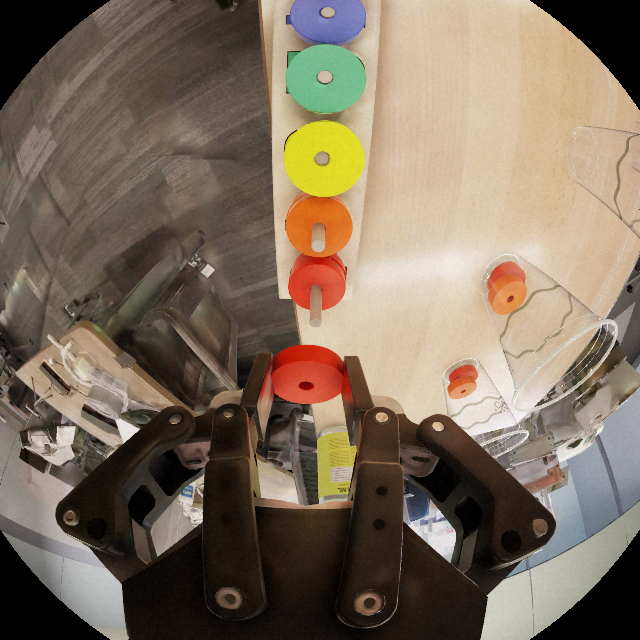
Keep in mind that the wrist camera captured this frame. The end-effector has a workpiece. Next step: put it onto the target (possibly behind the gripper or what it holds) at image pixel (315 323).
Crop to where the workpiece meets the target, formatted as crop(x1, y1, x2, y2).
crop(240, 300, 350, 410)
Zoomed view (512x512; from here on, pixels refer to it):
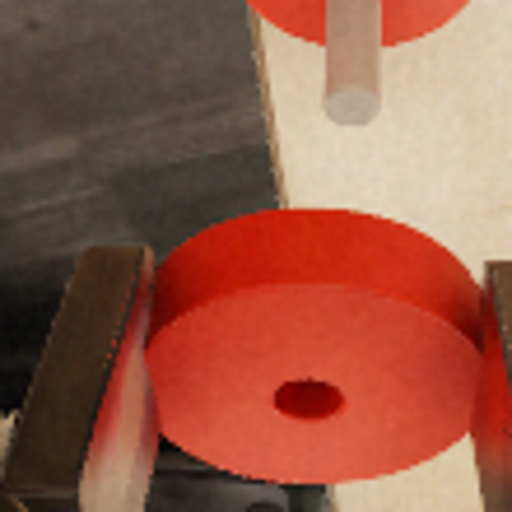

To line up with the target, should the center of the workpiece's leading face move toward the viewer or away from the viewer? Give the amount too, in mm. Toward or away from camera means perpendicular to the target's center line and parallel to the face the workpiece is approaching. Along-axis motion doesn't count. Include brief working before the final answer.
Leading end at [314, 319], target at [352, 109]
Gap along the axis ≈ 24.5 mm
Pushed straight on, it lands at [319, 157]
Its miss has a component of 49.3 px away from the viewer
Scale that way ≈ 5.96 px/mm
Offset = 49.3 / 5.96 = 8.3 mm
Answer: 8.3 mm toward

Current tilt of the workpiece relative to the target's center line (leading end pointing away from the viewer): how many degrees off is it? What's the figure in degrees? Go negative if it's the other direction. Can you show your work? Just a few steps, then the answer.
If it were straight, the workpiece would be seen about 53° from end-on
It's seen about 52° from end-on
Its tail end leans 53 - 52 = 1° toward the viewer, so its leading end points away from the viewer
Answer: 1

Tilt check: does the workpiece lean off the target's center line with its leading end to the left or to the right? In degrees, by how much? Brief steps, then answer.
Leading end at [314, 319]
10 mm back along its center line: [313, 396]
If it were straight, that would be at [312, 397]
The difference has a component of 1.0 px to the right
At about 9.72 px/mm, that's 1.0 / 9.72 = 0.1 mm
Its tail end leans asin(0.1 / 10) = 1° that way, so its leading end points to the left
Answer: 1° left

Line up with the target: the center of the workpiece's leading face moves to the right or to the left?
right

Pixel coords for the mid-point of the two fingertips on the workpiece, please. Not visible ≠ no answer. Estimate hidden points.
[313, 325]

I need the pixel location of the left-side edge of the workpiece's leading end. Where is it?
[145, 316]

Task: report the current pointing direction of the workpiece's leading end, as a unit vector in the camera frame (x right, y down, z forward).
[-0.02, -0.67, 0.75]

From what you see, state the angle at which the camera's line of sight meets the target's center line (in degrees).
44

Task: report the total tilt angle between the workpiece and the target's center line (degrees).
1
